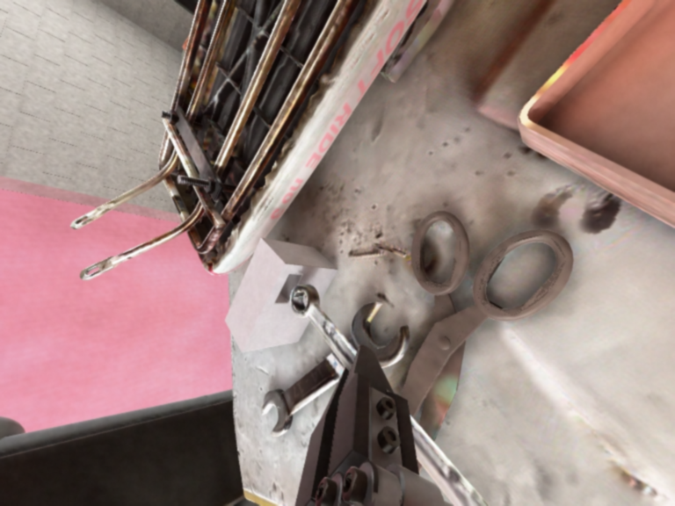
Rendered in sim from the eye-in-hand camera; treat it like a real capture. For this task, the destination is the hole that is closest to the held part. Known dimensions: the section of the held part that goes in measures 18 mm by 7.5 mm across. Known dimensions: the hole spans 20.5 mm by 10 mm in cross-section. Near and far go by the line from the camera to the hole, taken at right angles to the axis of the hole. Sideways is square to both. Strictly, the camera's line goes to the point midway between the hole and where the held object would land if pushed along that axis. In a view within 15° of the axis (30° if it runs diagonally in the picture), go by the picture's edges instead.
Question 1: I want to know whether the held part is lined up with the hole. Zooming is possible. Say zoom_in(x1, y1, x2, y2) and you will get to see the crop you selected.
zoom_in(250, 250, 370, 370)
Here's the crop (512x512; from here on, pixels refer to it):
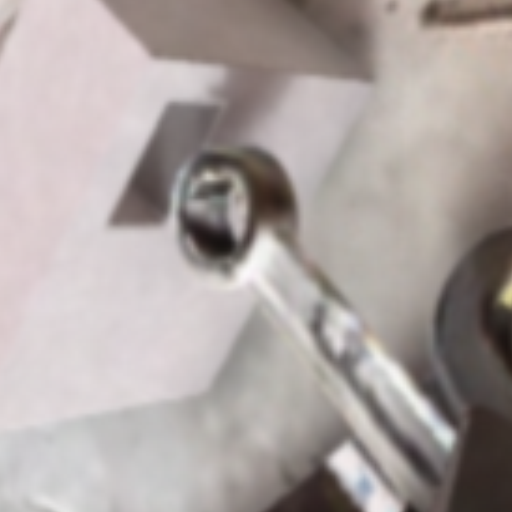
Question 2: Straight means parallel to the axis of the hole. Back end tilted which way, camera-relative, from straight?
Away from the camera.
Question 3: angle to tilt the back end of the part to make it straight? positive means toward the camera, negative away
+2°
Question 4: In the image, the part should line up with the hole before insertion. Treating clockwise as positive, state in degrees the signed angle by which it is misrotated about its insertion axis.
-6°
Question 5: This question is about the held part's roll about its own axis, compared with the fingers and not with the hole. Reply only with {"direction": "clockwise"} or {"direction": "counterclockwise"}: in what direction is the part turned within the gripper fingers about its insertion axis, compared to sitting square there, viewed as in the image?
{"direction": "counterclockwise"}
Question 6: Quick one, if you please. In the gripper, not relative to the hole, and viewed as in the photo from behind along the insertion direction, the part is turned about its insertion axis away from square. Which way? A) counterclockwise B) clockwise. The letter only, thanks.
A
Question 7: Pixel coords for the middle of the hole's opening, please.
[165, 165]
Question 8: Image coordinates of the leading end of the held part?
[199, 171]
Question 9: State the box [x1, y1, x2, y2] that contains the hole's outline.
[106, 101, 223, 225]
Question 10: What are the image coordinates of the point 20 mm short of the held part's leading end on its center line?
[280, 271]
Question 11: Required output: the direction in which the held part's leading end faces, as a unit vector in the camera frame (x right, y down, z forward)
[-0.61, -0.54, 0.58]
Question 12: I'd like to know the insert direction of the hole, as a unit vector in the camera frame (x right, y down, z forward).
[-0.62, -0.51, 0.60]
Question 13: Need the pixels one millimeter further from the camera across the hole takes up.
4.6
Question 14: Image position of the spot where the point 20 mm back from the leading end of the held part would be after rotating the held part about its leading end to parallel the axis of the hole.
[281, 266]
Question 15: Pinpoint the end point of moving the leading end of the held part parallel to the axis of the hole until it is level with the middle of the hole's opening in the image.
[183, 154]
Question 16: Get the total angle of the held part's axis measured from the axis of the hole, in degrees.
2
